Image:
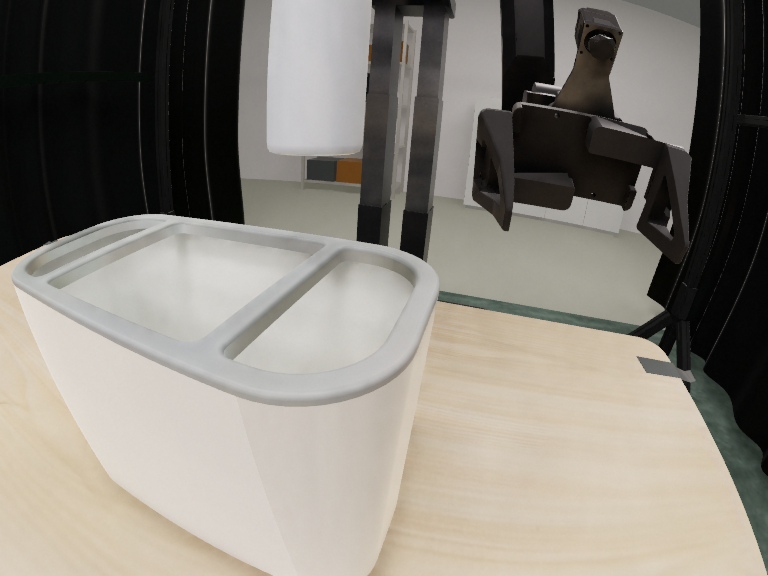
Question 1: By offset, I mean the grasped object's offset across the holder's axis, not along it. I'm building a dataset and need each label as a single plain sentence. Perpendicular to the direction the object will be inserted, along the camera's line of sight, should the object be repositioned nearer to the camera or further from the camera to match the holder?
It should be repositioned nearer to the camera.

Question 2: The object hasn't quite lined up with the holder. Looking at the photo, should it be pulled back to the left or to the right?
It should be pulled back to the right.

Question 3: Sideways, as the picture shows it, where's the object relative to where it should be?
Too far left

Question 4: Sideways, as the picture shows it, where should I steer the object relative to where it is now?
Further right
